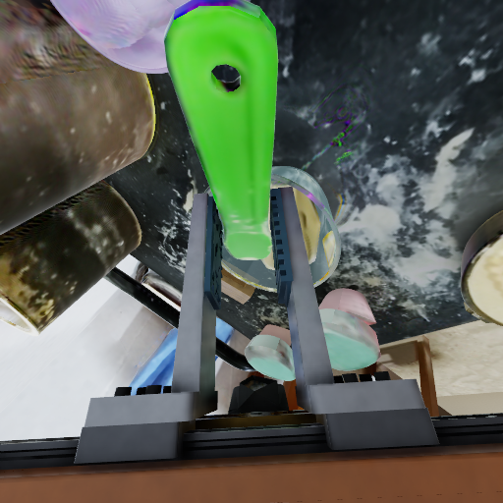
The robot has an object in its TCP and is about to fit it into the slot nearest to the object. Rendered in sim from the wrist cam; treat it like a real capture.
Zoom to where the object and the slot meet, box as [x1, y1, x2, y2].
[150, 150, 320, 320]
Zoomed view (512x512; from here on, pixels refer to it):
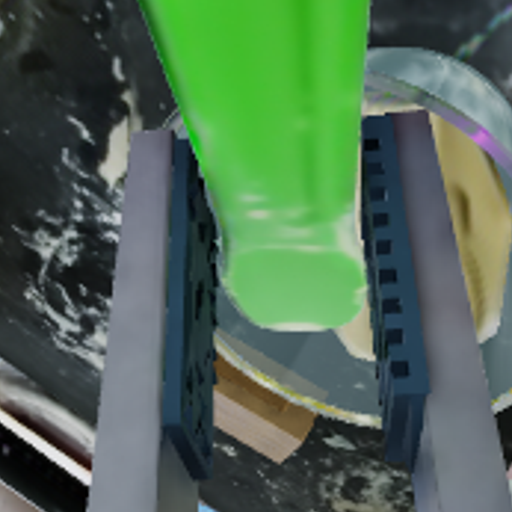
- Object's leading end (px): (301, 325)
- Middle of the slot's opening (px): (243, 374)
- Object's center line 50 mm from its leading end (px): (291, 256)
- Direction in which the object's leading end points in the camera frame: [0.03, 0.27, 0.96]
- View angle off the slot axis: 13°

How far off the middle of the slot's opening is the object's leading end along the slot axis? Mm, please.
Unclear from nearly end-on: roughly 44 to 68 mm. A side view would settle it.
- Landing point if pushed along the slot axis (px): (278, 370)

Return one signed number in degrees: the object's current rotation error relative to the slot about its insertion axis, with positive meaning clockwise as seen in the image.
-30

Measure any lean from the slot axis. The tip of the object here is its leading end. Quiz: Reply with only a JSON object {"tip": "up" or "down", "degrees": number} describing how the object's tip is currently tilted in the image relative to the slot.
{"tip": "up", "degrees": 2}

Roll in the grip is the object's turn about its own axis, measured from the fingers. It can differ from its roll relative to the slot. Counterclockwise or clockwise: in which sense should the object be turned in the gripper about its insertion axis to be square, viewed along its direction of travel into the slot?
Counterclockwise

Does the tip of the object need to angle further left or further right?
Further left
